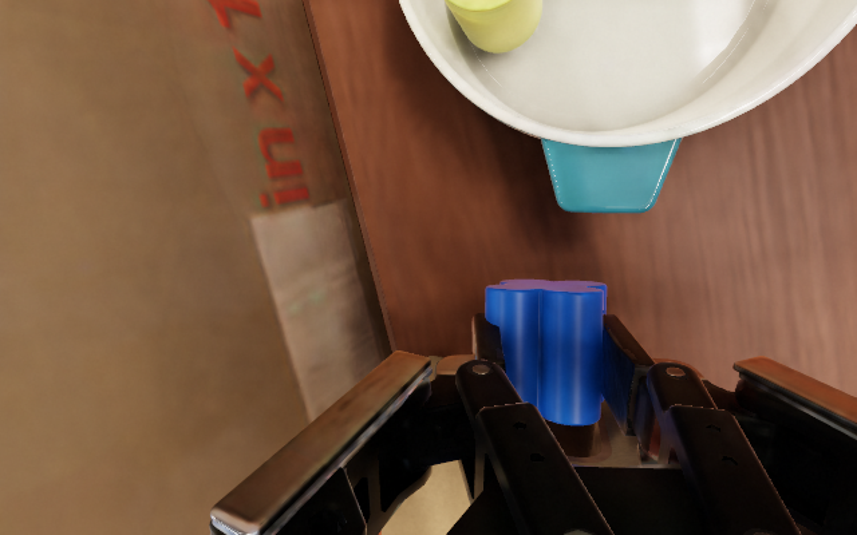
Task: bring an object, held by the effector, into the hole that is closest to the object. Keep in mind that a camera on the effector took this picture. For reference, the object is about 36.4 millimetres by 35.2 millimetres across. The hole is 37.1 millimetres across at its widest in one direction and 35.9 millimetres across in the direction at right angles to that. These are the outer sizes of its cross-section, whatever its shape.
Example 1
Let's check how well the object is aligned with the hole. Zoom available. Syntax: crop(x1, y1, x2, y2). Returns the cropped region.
crop(410, 270, 660, 520)
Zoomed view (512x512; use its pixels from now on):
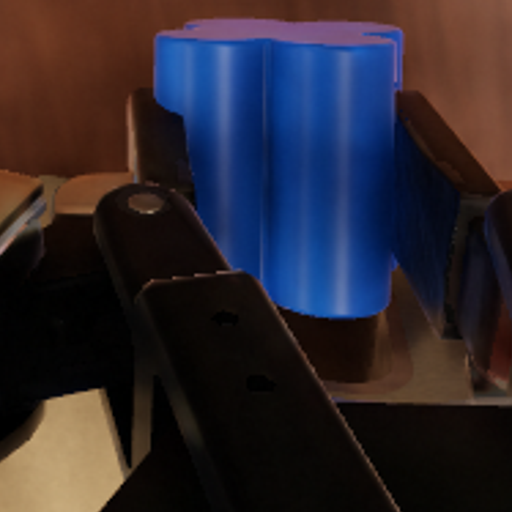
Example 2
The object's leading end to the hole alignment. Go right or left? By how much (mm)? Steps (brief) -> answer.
Leading end at (277, 271), hole at (273, 310)
Gap along the axis ≈ 8.0 mm
Pushed straight in, it lands at (271, 315)
Its miss has a component of 0.7 px left
Scale that way ≈ 6.24 px/mm
Offset = 0.7 / 6.24 = 0.1 mm
Final answer: 0.1 mm right
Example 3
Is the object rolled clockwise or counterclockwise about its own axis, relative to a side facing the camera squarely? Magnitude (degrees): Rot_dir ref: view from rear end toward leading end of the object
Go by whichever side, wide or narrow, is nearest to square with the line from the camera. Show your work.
Across its leading end, its midline runs from (169, 258) to (394, 287)
Square to the camera, that would run from (166, 263) to (393, 281)
So it's rolled about 9° clockwise
Final answer: 9° clockwise
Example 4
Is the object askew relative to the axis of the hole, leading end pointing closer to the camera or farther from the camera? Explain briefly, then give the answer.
If it were straight, the object would be seen about 63° from end-on
It's seen about 71° from end-on
Its rear end leans 71 - 63 = 8° farther from the camera, so its leading end points closer to the camera
Final answer: closer
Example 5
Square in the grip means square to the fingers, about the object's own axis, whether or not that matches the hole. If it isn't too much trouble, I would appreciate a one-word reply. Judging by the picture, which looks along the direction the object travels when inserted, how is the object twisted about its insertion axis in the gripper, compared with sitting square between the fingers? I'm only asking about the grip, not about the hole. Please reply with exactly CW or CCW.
CW
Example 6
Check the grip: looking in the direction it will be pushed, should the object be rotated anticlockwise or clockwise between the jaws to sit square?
It should be rotated anticlockwise between the jaws.
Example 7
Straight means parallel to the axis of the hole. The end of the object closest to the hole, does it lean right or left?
It leans right.
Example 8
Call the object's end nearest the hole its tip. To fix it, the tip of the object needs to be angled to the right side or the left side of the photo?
It needs to be angled to the left side.
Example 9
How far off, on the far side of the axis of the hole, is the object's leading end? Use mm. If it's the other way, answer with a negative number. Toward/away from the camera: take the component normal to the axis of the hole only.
-1.7
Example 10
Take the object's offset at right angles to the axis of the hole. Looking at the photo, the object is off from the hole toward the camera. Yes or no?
Yes
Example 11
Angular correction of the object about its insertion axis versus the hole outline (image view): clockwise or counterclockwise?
counterclockwise
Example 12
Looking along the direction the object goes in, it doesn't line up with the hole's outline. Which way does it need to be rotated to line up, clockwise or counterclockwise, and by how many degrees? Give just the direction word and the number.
counterclockwise 11
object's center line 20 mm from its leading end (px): (279, 151)
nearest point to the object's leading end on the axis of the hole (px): (278, 267)
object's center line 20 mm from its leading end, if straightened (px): (290, 157)
